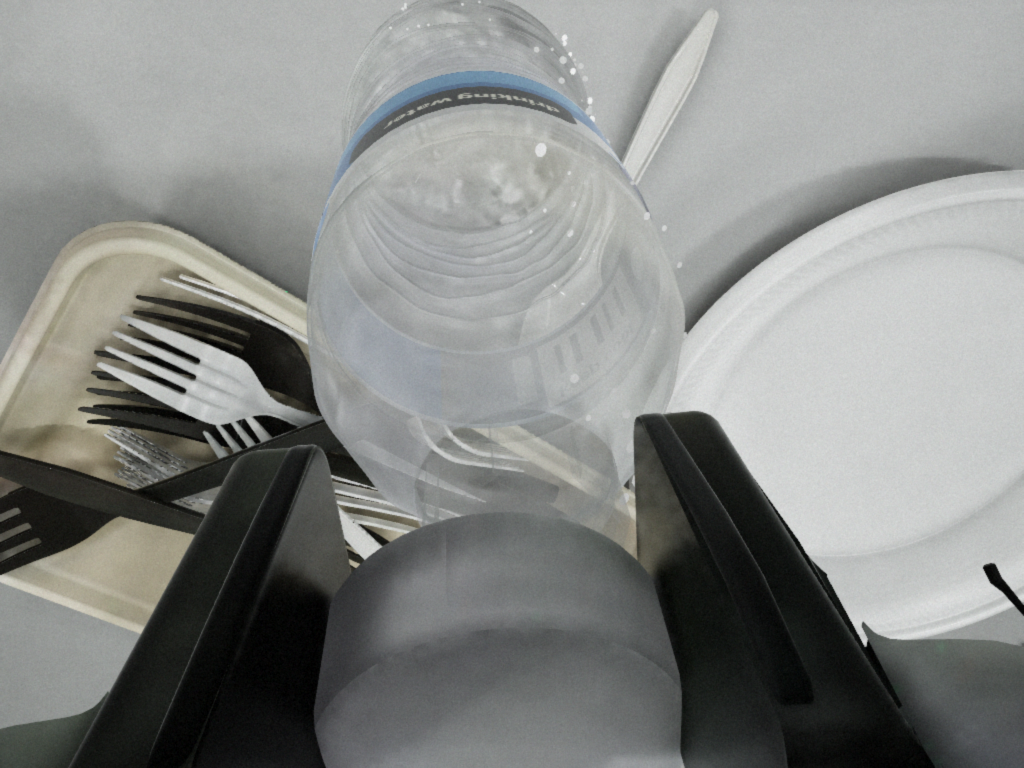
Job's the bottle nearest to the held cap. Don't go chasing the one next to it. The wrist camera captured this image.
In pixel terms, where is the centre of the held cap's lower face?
x=494, y=632

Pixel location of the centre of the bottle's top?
x=523, y=546

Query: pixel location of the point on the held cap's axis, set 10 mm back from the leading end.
x=502, y=735

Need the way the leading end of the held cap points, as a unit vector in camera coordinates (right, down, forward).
[-0.08, -0.55, 0.83]

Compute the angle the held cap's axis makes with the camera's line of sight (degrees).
50.4 degrees

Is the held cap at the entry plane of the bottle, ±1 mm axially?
No

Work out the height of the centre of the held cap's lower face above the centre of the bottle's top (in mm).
17.8 mm

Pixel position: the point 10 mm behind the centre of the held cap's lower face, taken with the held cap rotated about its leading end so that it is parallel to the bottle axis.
x=503, y=735

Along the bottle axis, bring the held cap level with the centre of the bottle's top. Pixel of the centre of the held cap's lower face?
x=483, y=499

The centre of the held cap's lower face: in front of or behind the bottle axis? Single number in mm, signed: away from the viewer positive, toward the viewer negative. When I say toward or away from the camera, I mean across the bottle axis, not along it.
-7.6

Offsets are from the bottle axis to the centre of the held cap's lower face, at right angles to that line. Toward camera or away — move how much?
7.6 mm away from the camera.

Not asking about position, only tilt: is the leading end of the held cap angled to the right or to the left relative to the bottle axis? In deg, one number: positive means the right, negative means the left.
0.5

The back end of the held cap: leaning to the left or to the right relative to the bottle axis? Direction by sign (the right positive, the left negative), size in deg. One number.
-0.5

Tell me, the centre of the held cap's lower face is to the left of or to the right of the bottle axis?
Left

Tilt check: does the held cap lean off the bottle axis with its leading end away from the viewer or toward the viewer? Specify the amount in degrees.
Toward, 0.5 degrees

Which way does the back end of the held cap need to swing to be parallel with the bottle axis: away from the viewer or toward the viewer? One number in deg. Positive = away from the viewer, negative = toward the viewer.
-0.5
